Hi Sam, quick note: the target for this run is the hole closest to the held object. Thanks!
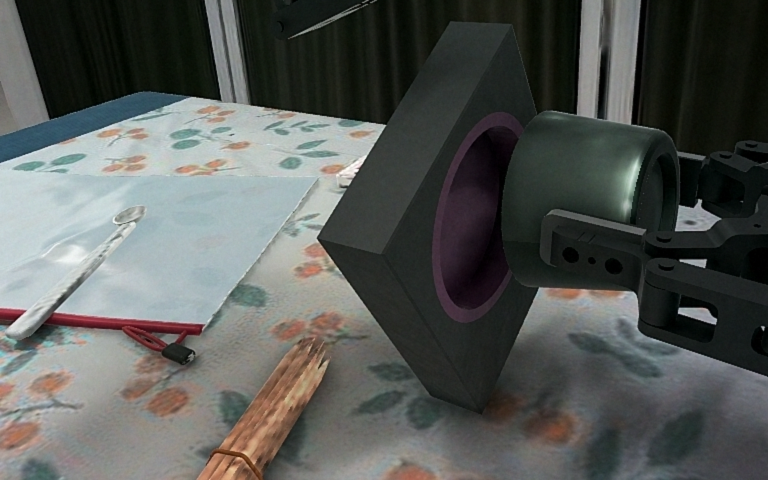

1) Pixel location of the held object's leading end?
(542, 199)

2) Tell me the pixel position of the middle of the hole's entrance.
(487, 219)

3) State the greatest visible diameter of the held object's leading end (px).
177

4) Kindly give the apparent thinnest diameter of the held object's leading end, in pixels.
73

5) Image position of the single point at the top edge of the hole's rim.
(506, 126)

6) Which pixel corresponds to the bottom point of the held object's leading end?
(529, 286)

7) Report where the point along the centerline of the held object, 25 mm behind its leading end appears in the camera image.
(597, 205)

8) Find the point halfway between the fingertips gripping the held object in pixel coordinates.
(582, 196)

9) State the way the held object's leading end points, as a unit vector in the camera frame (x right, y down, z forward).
[-0.80, -0.13, 0.58]

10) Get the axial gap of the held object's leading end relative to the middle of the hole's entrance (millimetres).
14

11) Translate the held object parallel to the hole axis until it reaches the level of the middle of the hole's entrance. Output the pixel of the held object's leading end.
(514, 194)

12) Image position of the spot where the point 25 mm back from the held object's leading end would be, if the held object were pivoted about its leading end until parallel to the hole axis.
(598, 209)

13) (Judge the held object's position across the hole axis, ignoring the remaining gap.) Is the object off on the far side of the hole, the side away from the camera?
Yes

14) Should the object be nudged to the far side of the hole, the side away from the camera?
No

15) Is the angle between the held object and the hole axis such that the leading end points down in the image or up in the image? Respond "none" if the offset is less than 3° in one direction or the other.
Down

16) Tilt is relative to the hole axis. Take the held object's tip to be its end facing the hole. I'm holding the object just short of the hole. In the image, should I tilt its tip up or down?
Up

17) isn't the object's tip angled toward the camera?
no

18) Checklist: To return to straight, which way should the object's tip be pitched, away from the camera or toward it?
The tip should be pitched 3° toward the camera.

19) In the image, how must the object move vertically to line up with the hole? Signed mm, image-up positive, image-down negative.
-13 mm

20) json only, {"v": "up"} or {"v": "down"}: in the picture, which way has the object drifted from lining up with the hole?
{"v": "up"}

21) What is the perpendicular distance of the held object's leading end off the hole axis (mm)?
26
